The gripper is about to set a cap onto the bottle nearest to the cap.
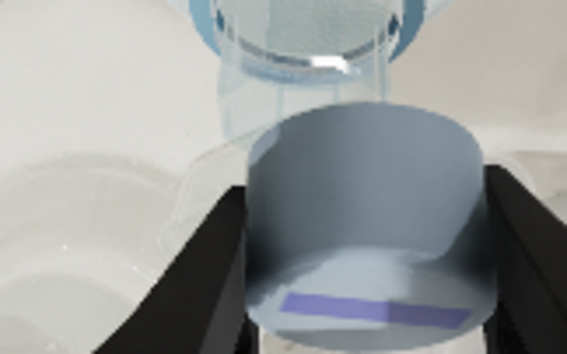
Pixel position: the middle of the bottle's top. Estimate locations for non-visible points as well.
[304, 115]
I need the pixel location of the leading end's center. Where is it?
[364, 167]
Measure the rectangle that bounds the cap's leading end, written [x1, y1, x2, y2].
[246, 102, 483, 221]
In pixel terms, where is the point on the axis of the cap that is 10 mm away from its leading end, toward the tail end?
[367, 247]
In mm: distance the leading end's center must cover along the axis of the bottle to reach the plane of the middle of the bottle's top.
5.3 mm
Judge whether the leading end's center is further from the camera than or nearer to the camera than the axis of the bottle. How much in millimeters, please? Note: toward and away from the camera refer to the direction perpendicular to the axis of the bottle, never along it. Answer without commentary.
further, 3.3 mm
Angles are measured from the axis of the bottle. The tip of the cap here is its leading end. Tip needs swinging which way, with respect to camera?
Away from the camera.
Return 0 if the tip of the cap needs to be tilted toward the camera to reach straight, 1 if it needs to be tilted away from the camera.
1
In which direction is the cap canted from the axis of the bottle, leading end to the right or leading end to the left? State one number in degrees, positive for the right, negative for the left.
0
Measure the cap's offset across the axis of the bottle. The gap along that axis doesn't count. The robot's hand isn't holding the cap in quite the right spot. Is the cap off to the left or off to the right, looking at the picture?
It's off to the right.
